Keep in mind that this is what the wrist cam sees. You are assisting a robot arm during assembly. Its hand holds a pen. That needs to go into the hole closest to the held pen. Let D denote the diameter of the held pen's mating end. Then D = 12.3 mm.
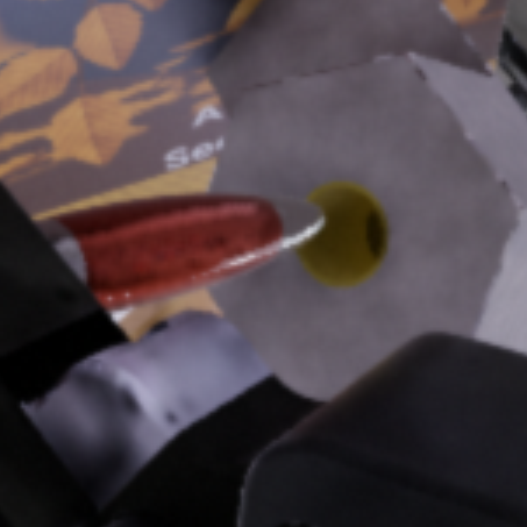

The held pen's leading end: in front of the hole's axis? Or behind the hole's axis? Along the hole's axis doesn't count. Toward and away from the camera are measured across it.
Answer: In front
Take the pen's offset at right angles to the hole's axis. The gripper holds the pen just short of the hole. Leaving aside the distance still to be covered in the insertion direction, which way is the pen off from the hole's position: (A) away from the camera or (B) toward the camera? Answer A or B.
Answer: B
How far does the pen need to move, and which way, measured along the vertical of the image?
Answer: 2.8 mm toward the bottom
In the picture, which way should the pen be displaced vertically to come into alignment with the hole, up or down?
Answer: Down
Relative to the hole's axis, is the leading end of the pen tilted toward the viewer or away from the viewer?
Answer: Toward
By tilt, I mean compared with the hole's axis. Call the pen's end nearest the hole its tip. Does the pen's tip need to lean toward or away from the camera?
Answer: It needs to lean away from the camera.
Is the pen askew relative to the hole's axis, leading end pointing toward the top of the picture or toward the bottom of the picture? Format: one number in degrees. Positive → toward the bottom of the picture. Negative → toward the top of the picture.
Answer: -5
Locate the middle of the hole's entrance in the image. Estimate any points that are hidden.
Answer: (340, 234)
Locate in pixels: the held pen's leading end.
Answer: (315, 217)
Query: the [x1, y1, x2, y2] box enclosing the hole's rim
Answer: [298, 186, 383, 282]
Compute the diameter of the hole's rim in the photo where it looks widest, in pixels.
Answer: 95
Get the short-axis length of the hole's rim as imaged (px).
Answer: 84
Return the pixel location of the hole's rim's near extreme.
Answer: (383, 233)
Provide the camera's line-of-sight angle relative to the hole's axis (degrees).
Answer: 27
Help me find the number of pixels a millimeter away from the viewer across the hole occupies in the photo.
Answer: 5.5
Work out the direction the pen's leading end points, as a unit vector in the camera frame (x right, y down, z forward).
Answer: [0.67, -0.15, 0.73]
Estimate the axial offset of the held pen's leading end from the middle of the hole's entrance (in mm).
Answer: 12.4
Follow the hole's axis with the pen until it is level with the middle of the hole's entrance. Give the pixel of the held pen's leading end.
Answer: (352, 216)
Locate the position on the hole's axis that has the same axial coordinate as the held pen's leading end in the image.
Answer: (303, 236)
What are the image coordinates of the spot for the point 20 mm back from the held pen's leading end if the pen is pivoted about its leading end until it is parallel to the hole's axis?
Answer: (245, 219)
